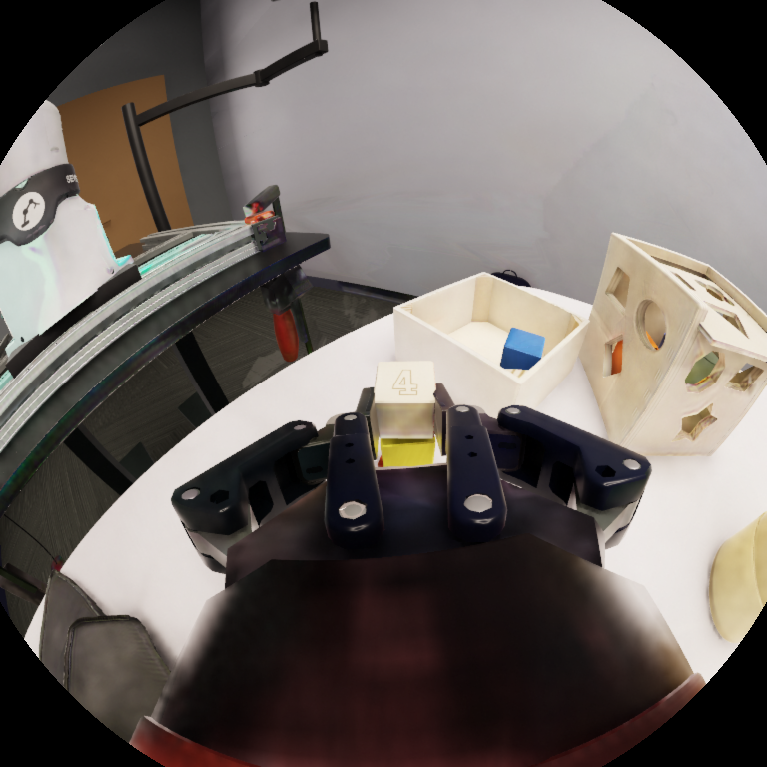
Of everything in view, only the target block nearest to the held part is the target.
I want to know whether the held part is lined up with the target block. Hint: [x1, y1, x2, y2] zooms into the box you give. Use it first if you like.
[340, 360, 460, 480]
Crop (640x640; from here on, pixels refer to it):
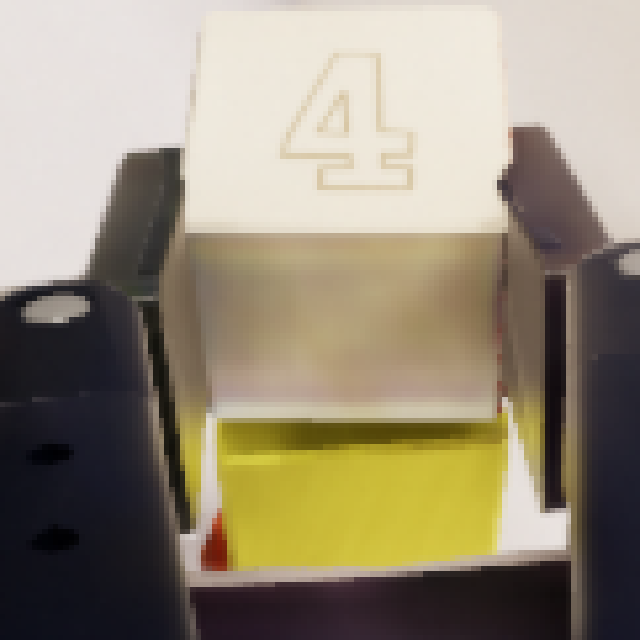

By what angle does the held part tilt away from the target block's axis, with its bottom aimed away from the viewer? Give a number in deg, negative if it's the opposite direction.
1.0

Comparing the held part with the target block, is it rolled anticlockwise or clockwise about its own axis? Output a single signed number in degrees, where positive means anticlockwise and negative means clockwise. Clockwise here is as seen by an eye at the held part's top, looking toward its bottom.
-5.7

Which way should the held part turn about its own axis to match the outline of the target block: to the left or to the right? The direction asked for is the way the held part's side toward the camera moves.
Right

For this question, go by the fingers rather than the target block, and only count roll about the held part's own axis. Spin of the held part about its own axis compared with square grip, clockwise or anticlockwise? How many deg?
4.8° clockwise

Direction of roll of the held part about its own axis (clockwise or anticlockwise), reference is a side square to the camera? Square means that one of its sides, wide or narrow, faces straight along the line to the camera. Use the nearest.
Clockwise

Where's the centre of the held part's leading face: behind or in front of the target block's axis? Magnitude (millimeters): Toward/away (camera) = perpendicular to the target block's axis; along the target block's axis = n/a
0.2 mm in front

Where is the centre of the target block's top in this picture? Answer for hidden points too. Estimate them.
[352, 336]

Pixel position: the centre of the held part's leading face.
[356, 308]

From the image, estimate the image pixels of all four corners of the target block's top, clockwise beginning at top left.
[208, 241], [475, 222], [514, 441], [213, 463]

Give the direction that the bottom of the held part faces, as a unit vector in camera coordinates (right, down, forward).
[0.09, 0.72, 0.69]

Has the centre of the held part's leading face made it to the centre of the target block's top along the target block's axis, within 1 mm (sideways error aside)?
No

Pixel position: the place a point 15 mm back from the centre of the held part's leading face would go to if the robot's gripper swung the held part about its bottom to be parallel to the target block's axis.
[354, 207]

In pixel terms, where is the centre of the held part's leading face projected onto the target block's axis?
[352, 307]

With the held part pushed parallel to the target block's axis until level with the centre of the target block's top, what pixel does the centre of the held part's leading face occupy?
[357, 337]
